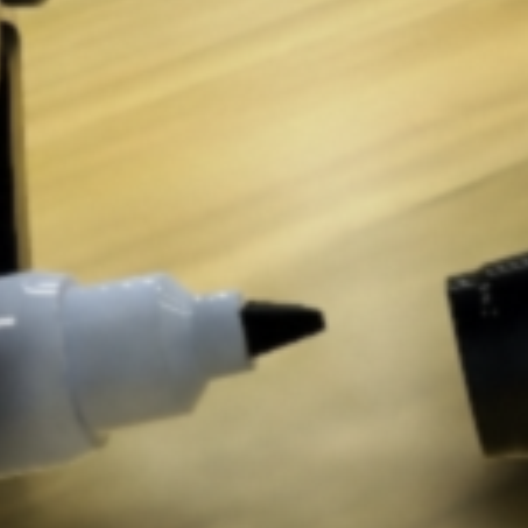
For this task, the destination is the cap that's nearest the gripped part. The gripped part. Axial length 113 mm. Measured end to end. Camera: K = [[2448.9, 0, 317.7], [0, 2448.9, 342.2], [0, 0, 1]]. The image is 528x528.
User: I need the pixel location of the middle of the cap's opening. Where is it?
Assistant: (464,369)
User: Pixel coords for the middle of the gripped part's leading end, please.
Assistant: (326,316)
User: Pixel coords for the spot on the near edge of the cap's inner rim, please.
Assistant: (462,371)
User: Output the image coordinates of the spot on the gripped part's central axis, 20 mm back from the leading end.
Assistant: (91,362)
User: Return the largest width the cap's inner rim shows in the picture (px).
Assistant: 162 px
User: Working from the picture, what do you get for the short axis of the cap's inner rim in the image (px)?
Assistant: 4 px
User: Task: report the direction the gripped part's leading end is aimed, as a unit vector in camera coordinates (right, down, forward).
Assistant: [0.97, -0.19, -0.16]
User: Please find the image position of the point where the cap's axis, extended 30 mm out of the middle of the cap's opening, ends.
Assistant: (102,447)
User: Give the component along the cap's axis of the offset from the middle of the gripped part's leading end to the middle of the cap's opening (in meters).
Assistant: 0.0101 m
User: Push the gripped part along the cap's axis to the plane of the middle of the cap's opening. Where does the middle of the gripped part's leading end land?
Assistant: (447,290)
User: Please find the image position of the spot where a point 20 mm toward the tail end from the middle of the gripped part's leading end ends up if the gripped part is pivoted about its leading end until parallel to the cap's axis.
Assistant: (88,368)
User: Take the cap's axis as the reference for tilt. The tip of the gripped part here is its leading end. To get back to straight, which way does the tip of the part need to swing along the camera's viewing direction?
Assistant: Away from the camera
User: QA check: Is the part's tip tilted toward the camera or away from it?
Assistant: The tip is tilted 5° toward the camera.
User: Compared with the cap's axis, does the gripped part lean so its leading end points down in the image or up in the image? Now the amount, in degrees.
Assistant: Down, 1°
